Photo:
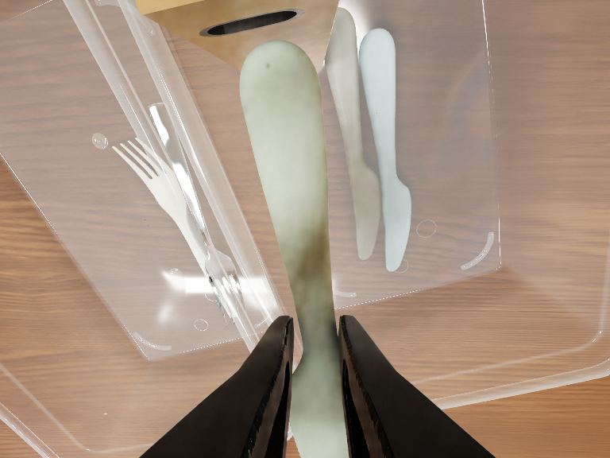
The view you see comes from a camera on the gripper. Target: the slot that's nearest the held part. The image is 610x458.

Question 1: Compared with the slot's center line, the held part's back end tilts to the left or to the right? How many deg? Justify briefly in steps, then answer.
Leading end at (271, 42)
50 mm back along its center line: (301, 222)
If it were straight, that would be at (304, 214)
The difference has a component of 4.8 px to the left
At about 3.14 px/mm, that's 4.8 / 3.14 = 1.5 mm
Its back end leans asin(1.5 / 50) = 2° that way, so its leading end points to the right
Answer: Left, 2 degrees

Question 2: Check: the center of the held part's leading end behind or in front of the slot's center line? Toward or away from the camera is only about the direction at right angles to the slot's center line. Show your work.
Leading end at (271, 42), slot at (251, 23)
Gap along the axis ≈ 4.1 mm
Pushed straight in, it lands at (268, 24)
Its miss has a component of 3.8 px away from the viewer
Scale that way ≈ 1.19 px/mm
Offset = 3.8 / 1.19 = 3.2 mm
Answer: Behind

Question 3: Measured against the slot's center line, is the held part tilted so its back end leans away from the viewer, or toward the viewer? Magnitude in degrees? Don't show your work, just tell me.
Toward, 11 degrees

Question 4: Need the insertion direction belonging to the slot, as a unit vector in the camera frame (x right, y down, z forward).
[-0.18, -0.91, -0.38]

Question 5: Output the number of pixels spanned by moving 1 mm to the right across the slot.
4.0

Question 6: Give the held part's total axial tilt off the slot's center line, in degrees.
11 degrees
